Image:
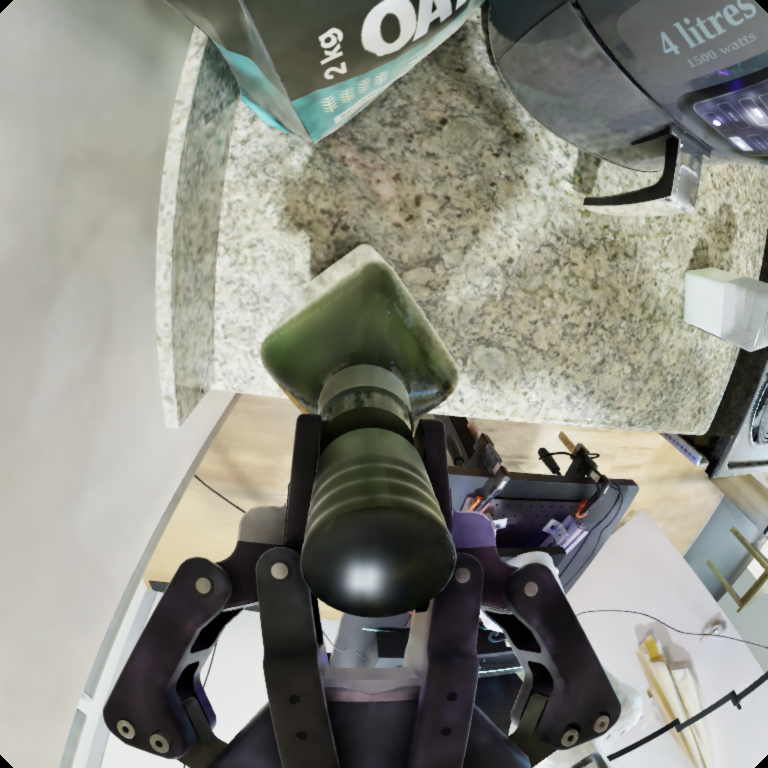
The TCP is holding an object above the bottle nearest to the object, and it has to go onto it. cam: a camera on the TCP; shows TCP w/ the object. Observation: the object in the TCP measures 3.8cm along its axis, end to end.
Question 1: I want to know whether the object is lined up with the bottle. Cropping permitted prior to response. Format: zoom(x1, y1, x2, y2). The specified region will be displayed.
zoom(230, 330, 550, 650)
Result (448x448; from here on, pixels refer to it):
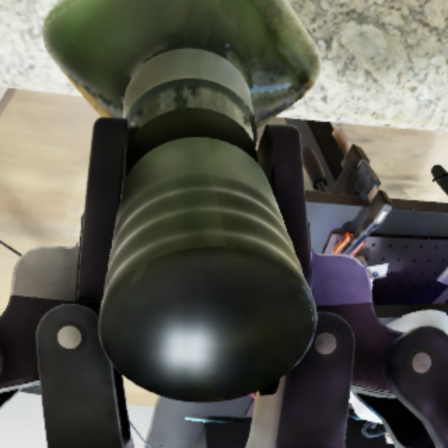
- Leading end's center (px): [196, 207]
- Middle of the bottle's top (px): [191, 166]
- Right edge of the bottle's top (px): [258, 161]
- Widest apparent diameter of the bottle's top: 134 px
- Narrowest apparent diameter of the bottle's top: 110 px
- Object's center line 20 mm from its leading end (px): [201, 265]
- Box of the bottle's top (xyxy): [124, 107, 258, 218]
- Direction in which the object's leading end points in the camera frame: [-0.08, -0.26, 0.96]
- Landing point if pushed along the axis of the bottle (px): [195, 189]
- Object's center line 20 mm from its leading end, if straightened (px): [201, 279]
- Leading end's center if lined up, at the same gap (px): [192, 183]

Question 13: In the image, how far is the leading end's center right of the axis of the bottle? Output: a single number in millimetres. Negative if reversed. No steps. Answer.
+0.4

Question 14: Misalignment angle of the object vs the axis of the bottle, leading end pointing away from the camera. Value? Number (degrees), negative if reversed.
+9

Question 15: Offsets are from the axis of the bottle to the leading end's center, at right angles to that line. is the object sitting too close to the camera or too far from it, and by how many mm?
too far from the camera, 5.9 mm

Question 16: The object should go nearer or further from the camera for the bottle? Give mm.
Nearer, 5.9 mm.
